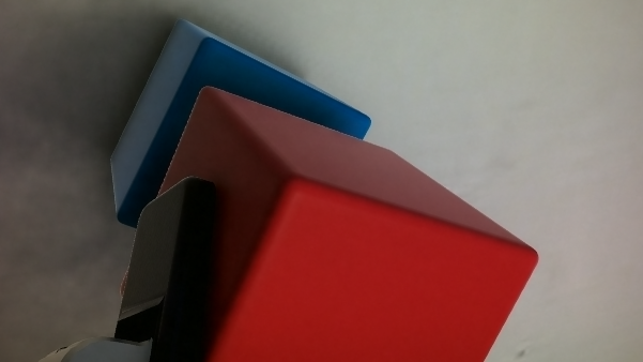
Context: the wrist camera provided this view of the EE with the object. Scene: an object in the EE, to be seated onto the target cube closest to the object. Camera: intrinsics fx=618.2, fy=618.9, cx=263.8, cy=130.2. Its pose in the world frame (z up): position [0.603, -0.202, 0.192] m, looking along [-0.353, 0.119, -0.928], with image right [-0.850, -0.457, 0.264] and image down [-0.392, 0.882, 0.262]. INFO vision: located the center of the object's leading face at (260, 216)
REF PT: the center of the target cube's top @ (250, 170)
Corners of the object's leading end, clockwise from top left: (201, 81), (392, 149), (308, 326), (116, 290)
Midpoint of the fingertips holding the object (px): (306, 228)
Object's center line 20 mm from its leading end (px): (293, 262)
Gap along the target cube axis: 17.3 mm
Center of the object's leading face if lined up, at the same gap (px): (268, 195)
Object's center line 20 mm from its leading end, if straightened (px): (287, 257)

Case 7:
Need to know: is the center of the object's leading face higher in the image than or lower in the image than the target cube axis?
Lower

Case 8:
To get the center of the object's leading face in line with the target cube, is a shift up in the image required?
Yes

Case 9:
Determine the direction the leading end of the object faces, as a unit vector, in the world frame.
[0.09, -0.03, -1.00]

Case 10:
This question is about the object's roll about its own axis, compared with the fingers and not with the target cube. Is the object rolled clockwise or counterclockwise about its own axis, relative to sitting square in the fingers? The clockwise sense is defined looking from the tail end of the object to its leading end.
Counterclockwise

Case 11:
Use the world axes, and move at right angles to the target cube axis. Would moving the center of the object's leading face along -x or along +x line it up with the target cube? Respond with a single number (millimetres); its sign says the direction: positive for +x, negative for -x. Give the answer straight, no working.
0.7

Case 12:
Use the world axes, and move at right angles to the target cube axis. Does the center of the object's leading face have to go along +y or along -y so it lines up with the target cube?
-y

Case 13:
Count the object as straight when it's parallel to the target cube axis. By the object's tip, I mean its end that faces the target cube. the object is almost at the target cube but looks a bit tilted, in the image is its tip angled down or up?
its tip is angled up.

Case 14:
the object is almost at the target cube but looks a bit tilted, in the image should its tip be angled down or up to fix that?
its tip should be angled down.

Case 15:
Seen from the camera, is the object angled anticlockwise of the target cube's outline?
Yes

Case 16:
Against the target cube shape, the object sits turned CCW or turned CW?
CCW

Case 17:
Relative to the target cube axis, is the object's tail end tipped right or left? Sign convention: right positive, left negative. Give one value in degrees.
4

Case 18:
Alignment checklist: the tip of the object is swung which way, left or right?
left

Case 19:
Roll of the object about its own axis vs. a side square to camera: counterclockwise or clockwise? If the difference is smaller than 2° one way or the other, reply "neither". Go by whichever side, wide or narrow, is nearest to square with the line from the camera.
Counterclockwise

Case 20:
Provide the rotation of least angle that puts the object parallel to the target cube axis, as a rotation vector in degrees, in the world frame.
[2, 5, 0]

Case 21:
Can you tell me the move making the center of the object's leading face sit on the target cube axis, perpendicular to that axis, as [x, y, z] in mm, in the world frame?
[0.7, -5.4, 0.0]
